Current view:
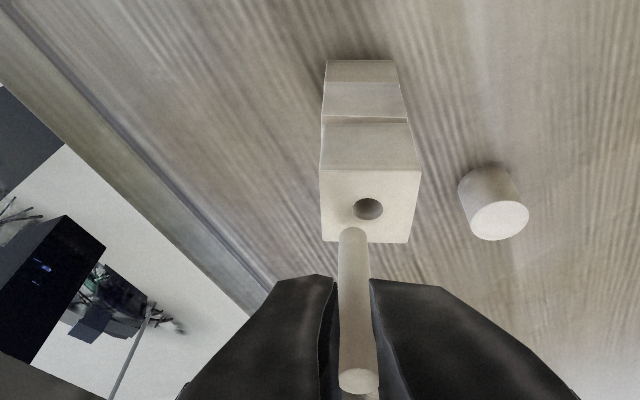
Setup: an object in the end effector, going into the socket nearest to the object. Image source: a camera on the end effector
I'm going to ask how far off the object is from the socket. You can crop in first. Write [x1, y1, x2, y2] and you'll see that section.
[270, 160, 480, 370]
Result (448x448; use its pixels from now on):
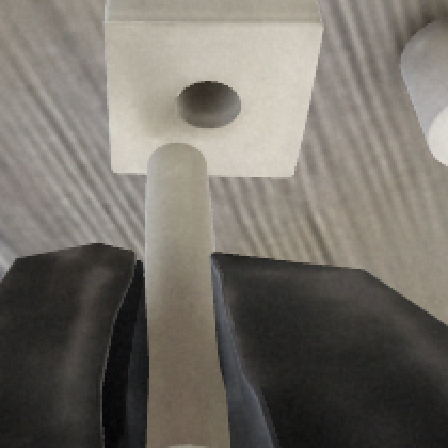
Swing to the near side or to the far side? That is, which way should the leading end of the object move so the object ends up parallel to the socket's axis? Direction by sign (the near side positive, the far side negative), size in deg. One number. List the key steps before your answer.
Leading end at (176, 165)
30 mm back along its center line: (183, 330)
If it were straight, that would be at (180, 362)
The difference has a component of 27.0 px to the near side
At about 4.64 px/mm, that's 27.0 / 4.64 = 5.8 mm
Its rear end leans asin(5.8 / 30) = 11° that way, so its leading end points to the far side
=> +11
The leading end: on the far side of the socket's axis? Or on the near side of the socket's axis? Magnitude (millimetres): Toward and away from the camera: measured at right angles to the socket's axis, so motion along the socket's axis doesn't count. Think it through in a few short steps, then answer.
Leading end at (176, 165), socket at (208, 105)
Gap along the axis ≈ 6.6 mm
Pushed straight in, it lands at (176, 132)
Its miss has a component of 25.4 px to the far side
Scale that way ≈ 4.86 px/mm
Offset = 25.4 / 4.86 = 5.2 mm
=> 5.2 mm to the far side
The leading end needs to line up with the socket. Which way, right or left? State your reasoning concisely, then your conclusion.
Leading end at (176, 165), socket at (208, 105)
Gap along the axis ≈ 6.6 mm
Pushed straight in, it lands at (176, 132)
Its miss has a component of 33.2 px left
Scale that way ≈ 6.84 px/mm
Offset = 33.2 / 6.84 = 4.9 mm
=> Right
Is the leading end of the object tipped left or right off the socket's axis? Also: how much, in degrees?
1° left
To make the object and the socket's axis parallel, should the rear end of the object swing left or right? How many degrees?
1° left
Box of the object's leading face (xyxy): [146, 140, 207, 189]
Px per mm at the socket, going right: 7.0
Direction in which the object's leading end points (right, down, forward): [0.06, -0.51, 0.86]
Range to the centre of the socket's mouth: 11.0 cm
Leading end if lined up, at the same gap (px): (210, 139)
